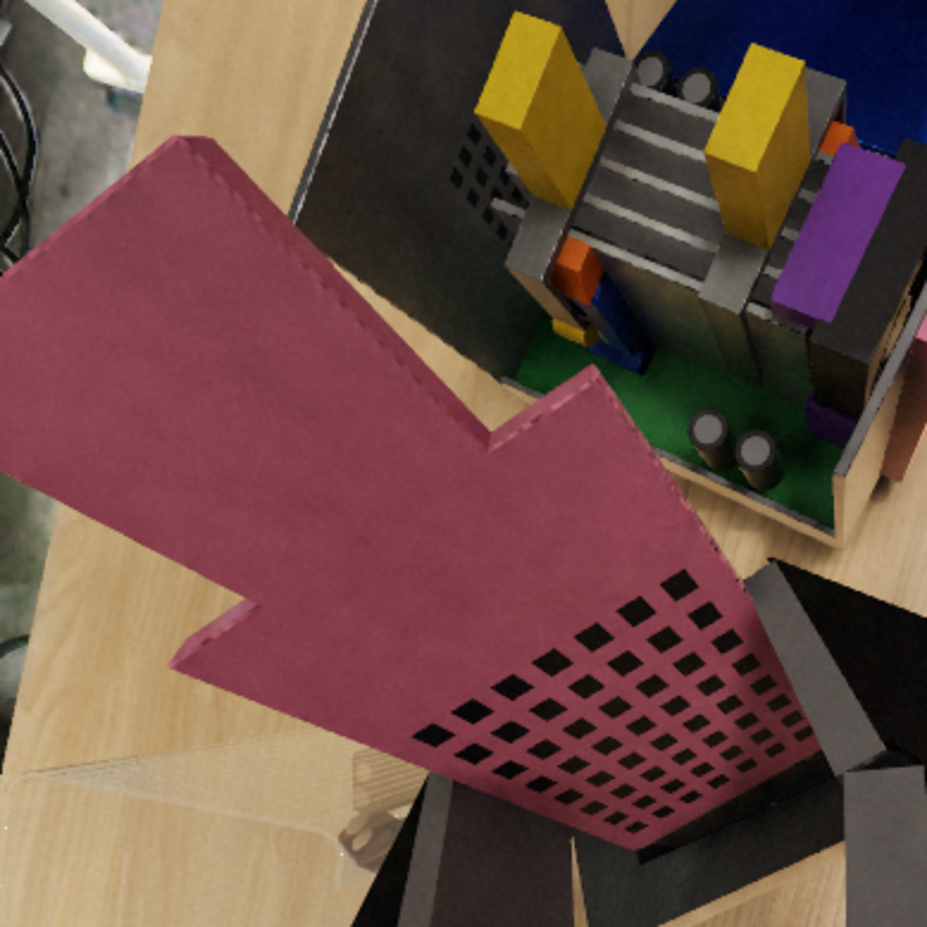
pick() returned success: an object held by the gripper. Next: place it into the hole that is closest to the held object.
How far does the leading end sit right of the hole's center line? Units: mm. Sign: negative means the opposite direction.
4.7
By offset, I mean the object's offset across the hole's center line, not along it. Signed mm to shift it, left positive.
4.7 mm
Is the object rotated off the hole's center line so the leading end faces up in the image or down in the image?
Down
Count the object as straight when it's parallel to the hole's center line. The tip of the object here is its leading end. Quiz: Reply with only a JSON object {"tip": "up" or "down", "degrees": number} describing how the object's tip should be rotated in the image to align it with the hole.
{"tip": "up", "degrees": 8.1}
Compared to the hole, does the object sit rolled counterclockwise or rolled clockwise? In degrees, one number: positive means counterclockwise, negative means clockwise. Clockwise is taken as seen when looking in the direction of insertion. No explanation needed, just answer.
0.9
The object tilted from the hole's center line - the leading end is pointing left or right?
Right
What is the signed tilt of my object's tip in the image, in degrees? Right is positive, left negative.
12.6°
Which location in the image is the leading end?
(738, 788)
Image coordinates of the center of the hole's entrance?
(737, 806)
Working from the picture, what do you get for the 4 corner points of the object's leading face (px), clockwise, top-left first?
(638, 834), (837, 723), (845, 738), (641, 850)
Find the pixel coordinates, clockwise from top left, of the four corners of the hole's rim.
(633, 838), (831, 748), (843, 772), (640, 865)
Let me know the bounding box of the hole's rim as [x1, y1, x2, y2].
[633, 748, 843, 865]
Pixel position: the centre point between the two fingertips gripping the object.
(641, 693)
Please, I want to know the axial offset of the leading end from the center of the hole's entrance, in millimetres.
17.9 mm
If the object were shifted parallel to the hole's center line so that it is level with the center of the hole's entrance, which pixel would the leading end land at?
(754, 801)
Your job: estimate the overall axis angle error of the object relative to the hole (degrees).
15.0 degrees
